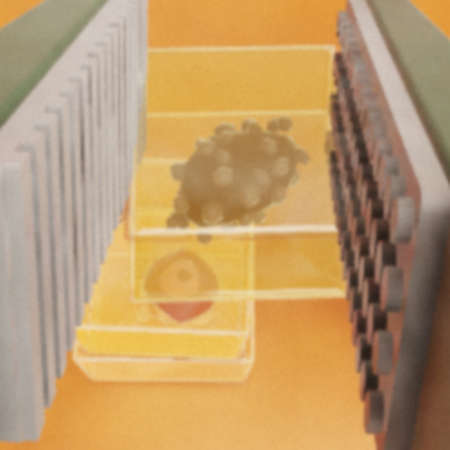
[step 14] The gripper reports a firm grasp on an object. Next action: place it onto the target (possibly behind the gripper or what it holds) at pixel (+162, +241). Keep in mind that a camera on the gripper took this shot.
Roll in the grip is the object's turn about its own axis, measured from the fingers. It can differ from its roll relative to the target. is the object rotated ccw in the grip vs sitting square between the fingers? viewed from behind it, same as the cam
yes
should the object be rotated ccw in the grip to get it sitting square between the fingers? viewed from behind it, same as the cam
no
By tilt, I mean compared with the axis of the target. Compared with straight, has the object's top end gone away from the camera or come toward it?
Away
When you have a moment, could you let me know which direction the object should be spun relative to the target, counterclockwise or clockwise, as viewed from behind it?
Clockwise
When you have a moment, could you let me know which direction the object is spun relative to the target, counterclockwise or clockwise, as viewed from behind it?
Counterclockwise
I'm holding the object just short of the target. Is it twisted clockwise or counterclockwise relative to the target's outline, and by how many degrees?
Counterclockwise, 4 degrees.
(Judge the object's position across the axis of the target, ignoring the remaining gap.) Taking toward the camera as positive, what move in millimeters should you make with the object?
-5 mm
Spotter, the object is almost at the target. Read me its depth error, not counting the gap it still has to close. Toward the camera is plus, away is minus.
+5 mm
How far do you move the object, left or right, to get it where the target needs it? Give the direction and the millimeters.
11 mm left
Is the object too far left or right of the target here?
right
